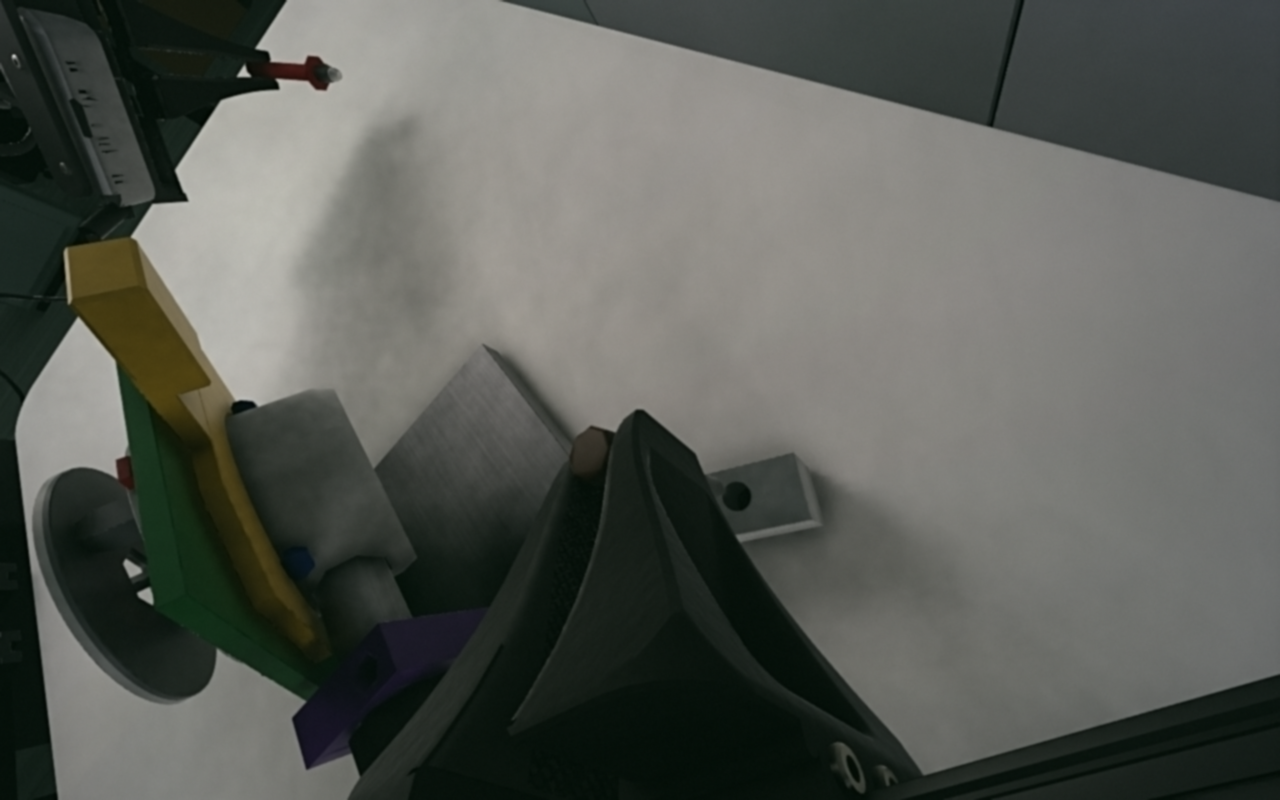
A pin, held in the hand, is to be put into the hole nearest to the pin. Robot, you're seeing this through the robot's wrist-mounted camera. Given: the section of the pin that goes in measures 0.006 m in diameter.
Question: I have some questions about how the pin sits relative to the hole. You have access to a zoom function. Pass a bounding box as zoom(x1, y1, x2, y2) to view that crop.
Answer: zoom(680, 450, 780, 550)
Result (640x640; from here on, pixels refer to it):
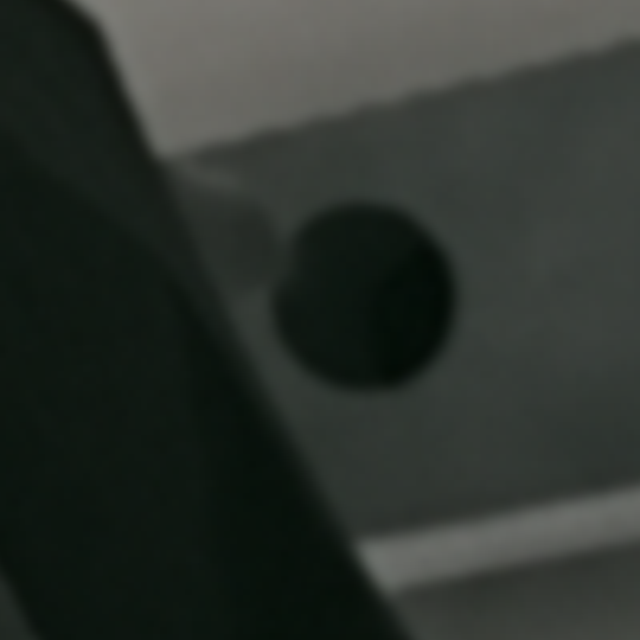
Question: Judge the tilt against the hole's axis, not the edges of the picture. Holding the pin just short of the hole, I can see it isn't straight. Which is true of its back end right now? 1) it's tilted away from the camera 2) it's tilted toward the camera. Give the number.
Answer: 1
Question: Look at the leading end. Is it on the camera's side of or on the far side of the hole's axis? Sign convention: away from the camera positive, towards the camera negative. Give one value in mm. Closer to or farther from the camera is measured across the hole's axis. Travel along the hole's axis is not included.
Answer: 2
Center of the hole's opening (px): (361, 296)
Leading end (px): (275, 259)
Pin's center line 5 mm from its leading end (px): (222, 245)
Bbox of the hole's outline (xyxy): [269, 201, 455, 393]
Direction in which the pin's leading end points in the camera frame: [0.61, 0.27, 0.75]
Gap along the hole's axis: 10 mm
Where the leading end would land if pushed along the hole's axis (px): (333, 281)
